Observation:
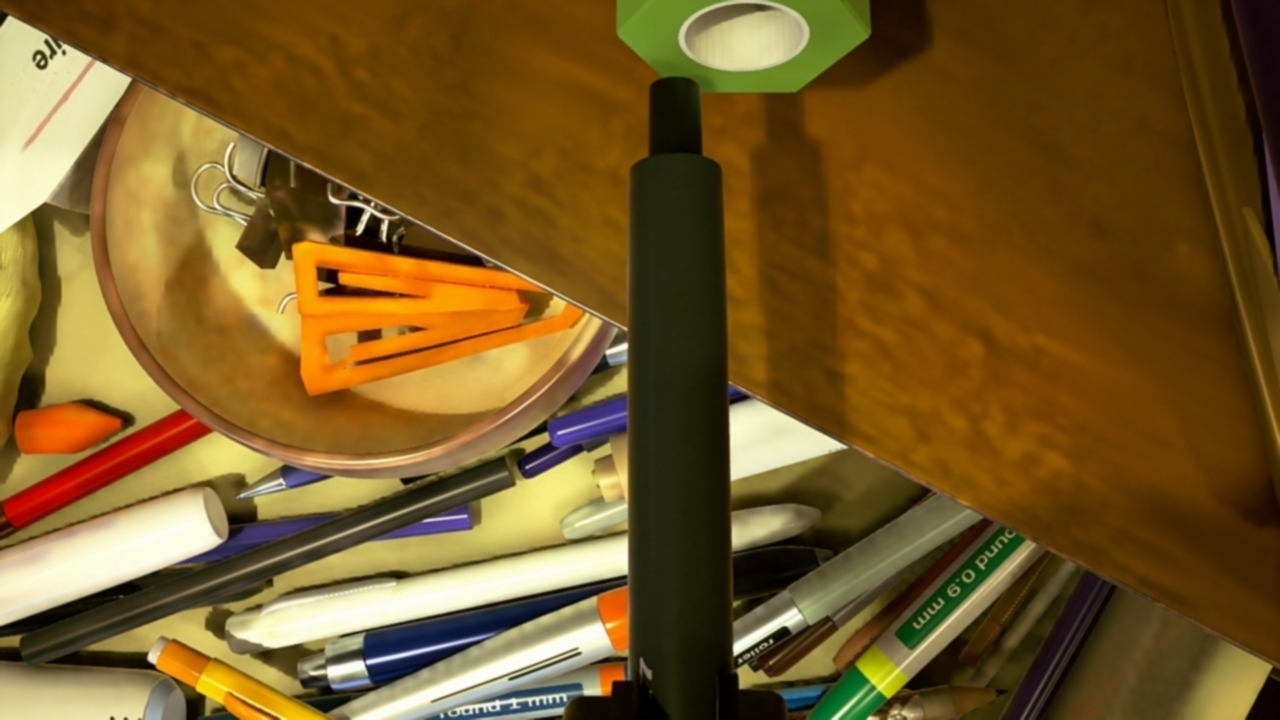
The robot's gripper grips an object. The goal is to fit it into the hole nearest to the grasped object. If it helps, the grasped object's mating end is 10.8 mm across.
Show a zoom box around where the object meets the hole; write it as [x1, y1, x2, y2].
[330, 0, 900, 570]
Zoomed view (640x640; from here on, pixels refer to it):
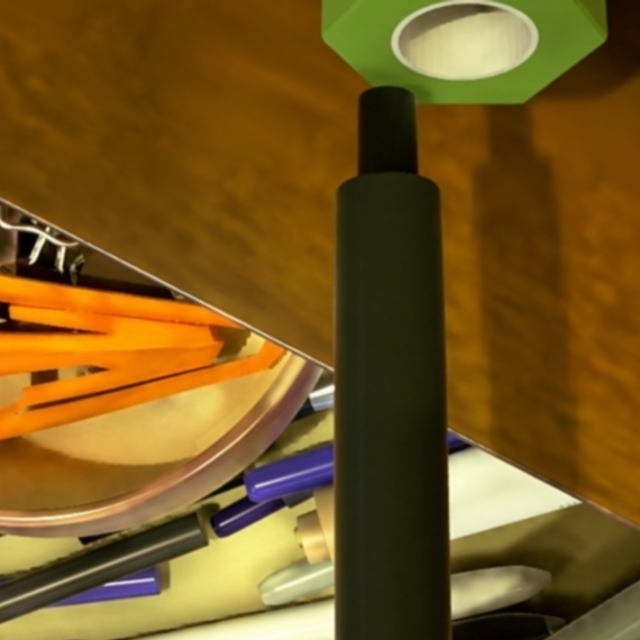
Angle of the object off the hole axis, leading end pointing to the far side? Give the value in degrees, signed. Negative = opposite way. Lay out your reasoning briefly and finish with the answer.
If it were straight, the object would be seen about 60° from end-on
It's seen about 65° from end-on
Its back end leans 65 - 60 = 5° to the far side, so its leading end points to the near side
Answer: -5
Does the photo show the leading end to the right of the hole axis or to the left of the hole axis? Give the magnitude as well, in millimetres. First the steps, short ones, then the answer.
Leading end at (387, 97), hole at (464, 41)
Gap along the axis ≈ 3.2 mm
Pushed straight in, it lands at (386, 69)
Its miss has a component of 78.1 px left
Scale that way ≈ 10.1 px/mm
Offset = 78.1 / 10.1 = 7.7 mm
Answer: left, 7.7 mm
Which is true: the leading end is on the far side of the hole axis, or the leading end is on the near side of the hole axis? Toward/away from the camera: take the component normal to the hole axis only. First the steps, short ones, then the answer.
Leading end at (387, 97), hole at (464, 41)
Gap along the axis ≈ 3.2 mm
Pushed straight in, it lands at (386, 69)
Its miss has a component of 25.6 px to the far side
Scale that way ≈ 5.45 px/mm
Offset = 25.6 / 5.45 = 4.7 mm
Answer: far side
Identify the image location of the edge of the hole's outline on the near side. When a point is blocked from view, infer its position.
(465, 3)
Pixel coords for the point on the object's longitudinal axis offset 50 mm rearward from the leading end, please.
(392, 597)
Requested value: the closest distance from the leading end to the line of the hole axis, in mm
9.0 mm
